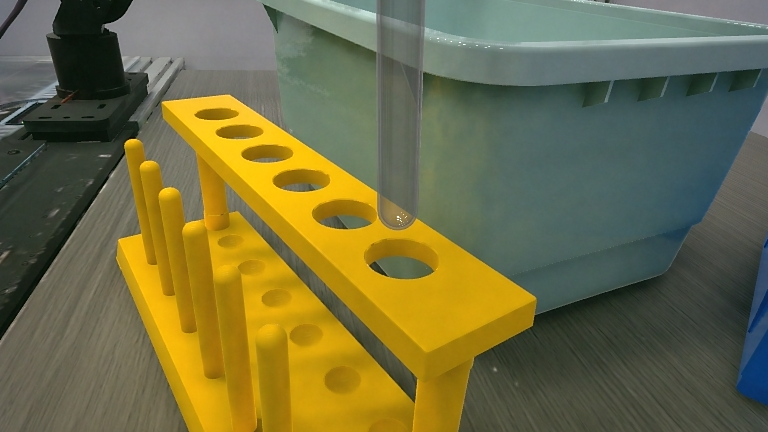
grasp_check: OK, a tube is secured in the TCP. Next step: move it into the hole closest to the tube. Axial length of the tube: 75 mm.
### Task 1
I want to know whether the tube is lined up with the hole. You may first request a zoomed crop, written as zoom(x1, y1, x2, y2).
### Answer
zoom(260, 60, 530, 330)
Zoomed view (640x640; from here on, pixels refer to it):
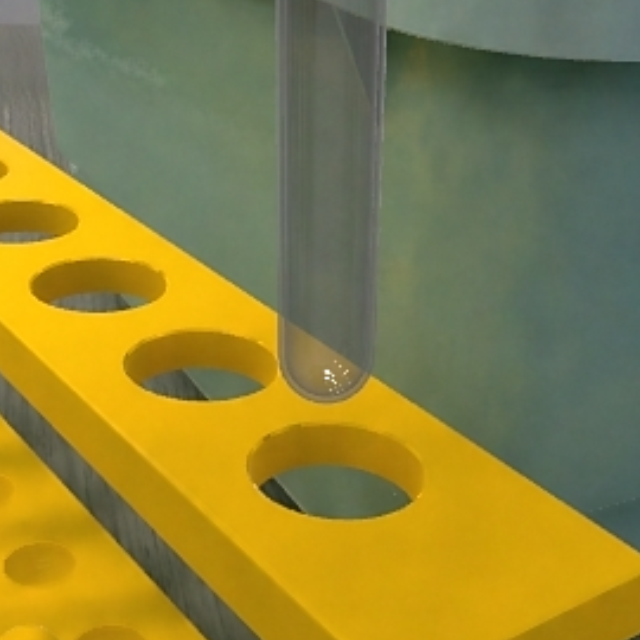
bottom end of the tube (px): (325, 400)
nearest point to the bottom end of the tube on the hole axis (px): (342, 403)
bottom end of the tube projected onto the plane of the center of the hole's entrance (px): (321, 463)
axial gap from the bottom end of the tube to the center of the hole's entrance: 9.0 mm
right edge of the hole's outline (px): (425, 474)
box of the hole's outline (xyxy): [249, 422, 425, 518]

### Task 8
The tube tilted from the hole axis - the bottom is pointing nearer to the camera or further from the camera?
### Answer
nearer

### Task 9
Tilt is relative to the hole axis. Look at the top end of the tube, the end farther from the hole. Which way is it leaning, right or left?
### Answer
Left

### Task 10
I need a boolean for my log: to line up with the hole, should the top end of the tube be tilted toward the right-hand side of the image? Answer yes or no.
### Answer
yes
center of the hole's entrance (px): (337, 467)
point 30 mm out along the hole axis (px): (355, 240)
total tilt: 7 degrees
